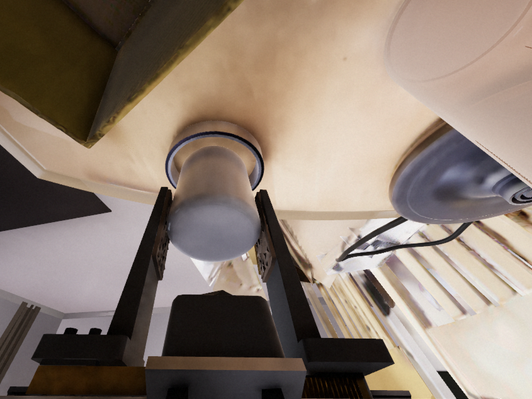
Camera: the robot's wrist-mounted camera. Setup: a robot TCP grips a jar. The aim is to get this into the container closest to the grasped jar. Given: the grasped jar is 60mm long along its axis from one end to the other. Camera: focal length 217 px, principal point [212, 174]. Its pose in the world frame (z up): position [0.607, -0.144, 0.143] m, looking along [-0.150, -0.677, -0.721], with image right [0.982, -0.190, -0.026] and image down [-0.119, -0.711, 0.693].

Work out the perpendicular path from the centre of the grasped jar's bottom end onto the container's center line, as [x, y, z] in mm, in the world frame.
[-0.8, -6.0, 0.0]

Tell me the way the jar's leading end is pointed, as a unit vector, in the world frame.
[-0.05, -0.18, -0.98]

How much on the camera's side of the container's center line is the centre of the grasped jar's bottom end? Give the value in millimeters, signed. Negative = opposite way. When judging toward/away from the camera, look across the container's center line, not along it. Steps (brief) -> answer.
Leading end at [213, 174], container at [214, 173]
Gap along the axis ≈ 7.3 mm
Pushed straight in, it lands at [213, 168]
Its miss has a component of 5.5 px nearer to the camera
Scale that way ≈ 0.92 px/mm
Offset = 5.5 / 0.92 = 6.0 mm
=> 6.0

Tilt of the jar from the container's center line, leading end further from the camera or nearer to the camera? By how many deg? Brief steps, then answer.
Leading end at [213, 174]
50 mm back along its center line: [213, 221]
If it were straight, that would be at [212, 232]
The difference has a component of 8.8 px nearer to the camera
At about 0.94 px/mm, that's 8.8 / 0.94 = 9.4 mm
Its rear end leans asin(9.4 / 50) = 11° that way, so its leading end points further from the camera
=> further, 11°

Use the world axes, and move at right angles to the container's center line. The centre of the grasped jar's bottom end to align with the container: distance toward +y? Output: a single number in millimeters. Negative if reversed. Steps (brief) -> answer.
Move to the right ≈ 0.4 mm, along [0.98, -0.20, 0.00]
Move further from the camera ≈ 6.0 mm, along [-0.20, -0.98, 0.00]
y: 0.4 × -0.2 + 6.0 × -0.98 = -6.0 mm
=> -6.0

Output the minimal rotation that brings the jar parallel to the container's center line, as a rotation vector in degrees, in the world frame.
[10, -3, 0]

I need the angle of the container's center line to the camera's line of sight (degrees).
44°

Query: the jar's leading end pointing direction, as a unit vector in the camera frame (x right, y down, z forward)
[0.01, -0.55, 0.84]
